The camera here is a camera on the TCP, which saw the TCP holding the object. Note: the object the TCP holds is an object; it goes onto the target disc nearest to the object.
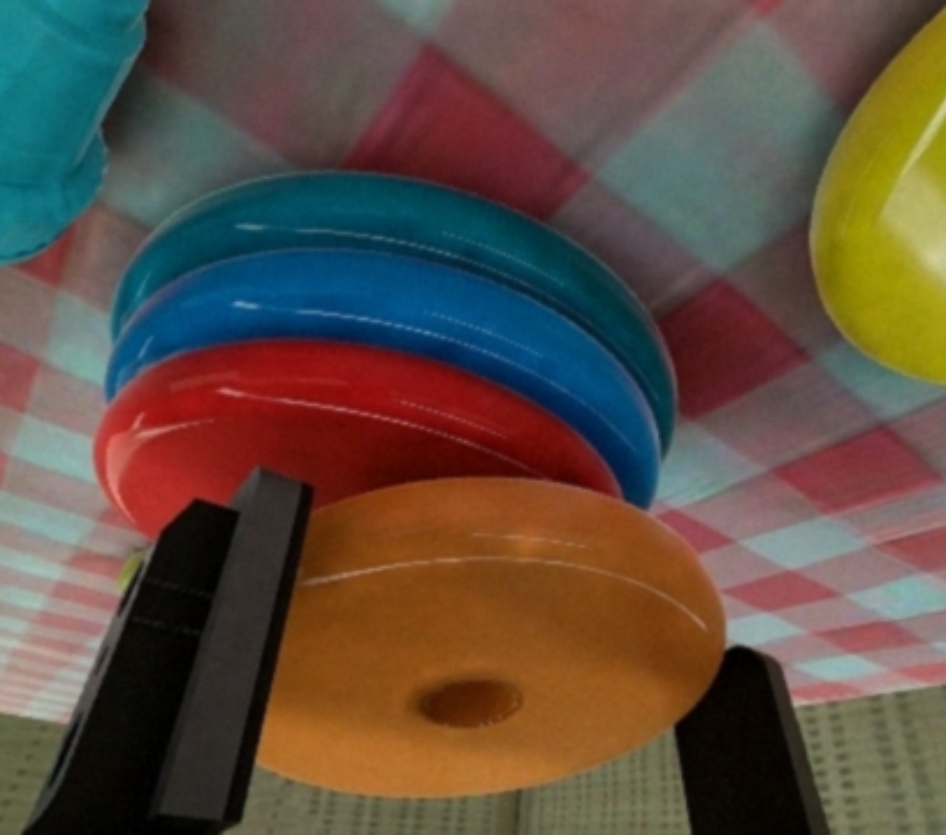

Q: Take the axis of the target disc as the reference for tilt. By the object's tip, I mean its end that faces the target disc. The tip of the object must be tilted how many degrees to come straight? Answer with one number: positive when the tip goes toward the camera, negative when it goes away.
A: +16°
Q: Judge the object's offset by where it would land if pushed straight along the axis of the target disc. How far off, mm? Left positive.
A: -21.2 mm
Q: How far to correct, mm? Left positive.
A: 21.2 mm
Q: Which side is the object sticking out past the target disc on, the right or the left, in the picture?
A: right
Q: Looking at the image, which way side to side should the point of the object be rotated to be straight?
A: Right
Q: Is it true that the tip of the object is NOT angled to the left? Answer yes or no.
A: no
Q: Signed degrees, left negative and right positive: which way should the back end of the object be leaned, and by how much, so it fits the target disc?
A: -8°
